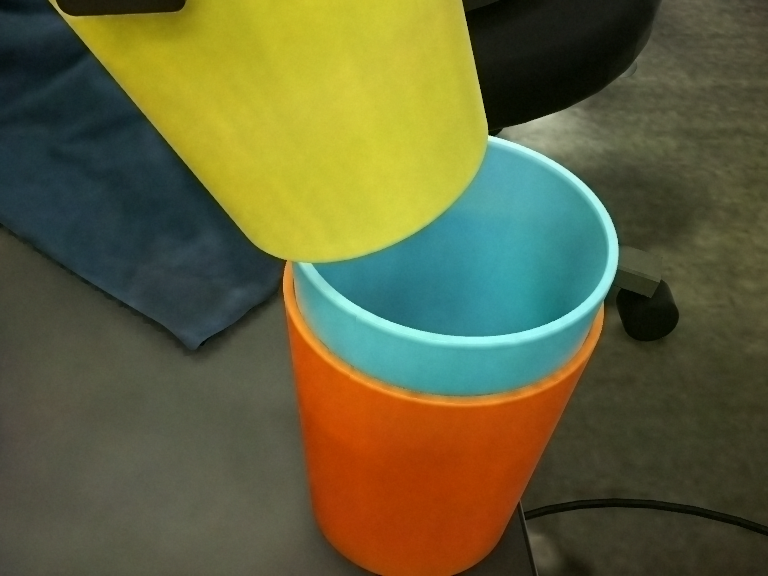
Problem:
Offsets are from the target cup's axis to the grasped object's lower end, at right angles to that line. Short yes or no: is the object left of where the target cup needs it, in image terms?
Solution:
Yes
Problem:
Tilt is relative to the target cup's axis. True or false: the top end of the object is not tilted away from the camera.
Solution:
True
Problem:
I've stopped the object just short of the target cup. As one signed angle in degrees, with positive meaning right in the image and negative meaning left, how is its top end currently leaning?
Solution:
-25.2°
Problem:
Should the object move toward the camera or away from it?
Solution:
away
